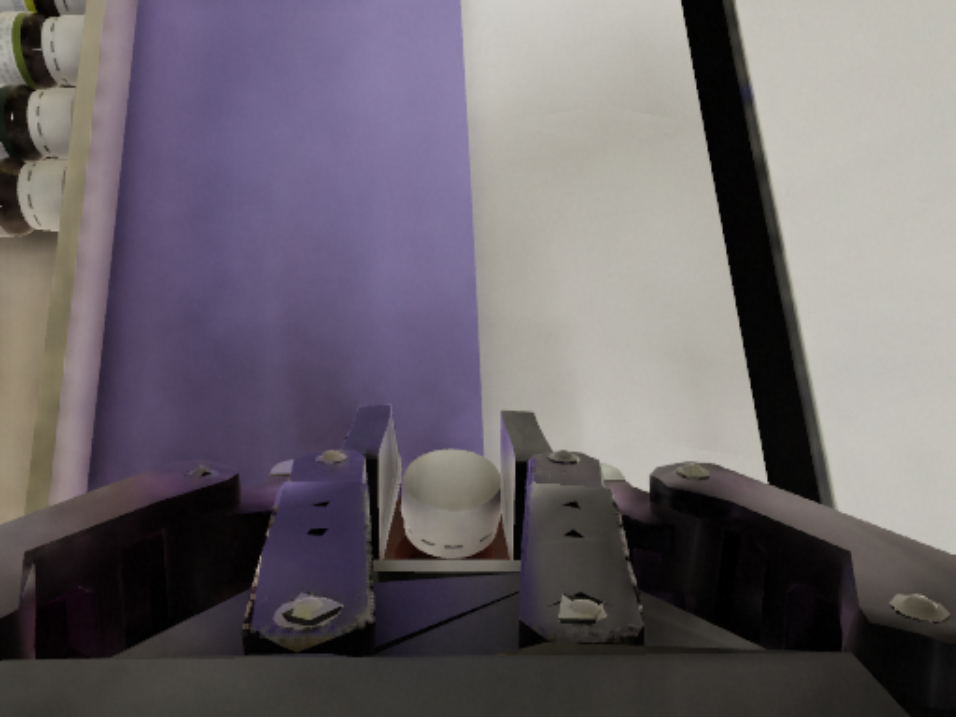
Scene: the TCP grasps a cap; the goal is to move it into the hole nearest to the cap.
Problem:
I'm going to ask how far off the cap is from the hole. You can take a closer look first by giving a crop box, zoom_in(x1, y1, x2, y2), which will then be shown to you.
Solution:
zoom_in(340, 450, 570, 680)
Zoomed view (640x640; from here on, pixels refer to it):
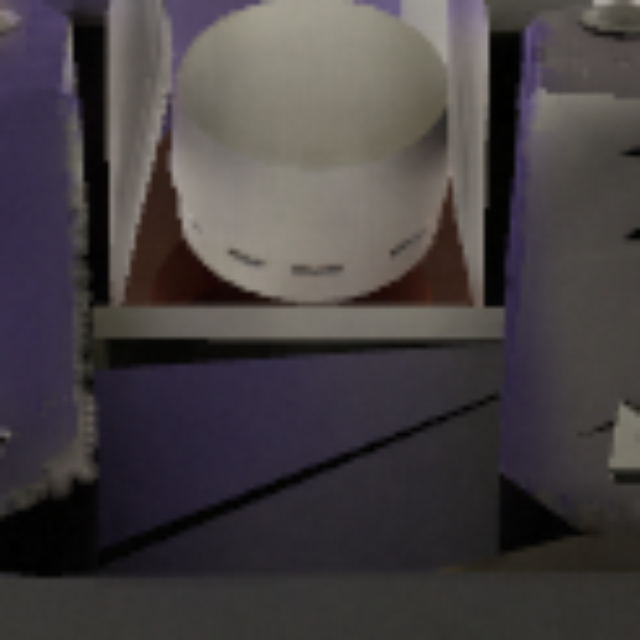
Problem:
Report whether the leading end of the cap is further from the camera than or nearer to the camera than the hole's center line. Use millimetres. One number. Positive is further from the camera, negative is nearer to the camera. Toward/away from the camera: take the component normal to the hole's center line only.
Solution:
0.6
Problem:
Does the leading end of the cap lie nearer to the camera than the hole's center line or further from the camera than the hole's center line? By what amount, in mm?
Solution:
0.6 mm further
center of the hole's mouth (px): (291, 299)
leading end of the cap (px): (309, 210)
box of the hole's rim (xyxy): [149, 201, 430, 407]
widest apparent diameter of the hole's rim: 282 px
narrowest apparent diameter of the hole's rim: 206 px
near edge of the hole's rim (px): (288, 407)
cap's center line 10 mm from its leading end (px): (312, 112)
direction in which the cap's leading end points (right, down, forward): [-0.04, 0.86, 0.51]
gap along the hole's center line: 9.2 mm
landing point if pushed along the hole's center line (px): (307, 293)
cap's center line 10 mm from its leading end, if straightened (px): (312, 115)
